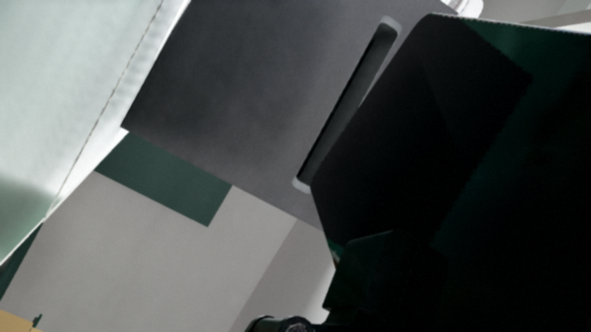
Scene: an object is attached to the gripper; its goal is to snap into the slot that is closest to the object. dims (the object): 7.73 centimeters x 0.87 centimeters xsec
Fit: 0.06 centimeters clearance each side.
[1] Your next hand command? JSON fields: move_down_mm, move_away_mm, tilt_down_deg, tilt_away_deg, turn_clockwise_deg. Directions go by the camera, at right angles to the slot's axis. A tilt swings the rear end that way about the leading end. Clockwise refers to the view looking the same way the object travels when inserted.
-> {"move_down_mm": 0.5, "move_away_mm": 2.1, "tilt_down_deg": -11, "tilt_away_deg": 7, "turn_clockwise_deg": -2}
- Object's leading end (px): (371, 105)
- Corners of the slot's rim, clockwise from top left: (381, 20), (399, 32), (313, 188), (294, 178)
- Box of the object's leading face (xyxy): [315, 22, 432, 182]
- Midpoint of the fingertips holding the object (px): (413, 254)
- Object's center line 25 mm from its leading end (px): (388, 121)
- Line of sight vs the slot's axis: 19°
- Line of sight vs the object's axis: 17°
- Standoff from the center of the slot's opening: 35 mm
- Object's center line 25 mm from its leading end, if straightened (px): (399, 107)
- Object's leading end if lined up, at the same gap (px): (376, 107)
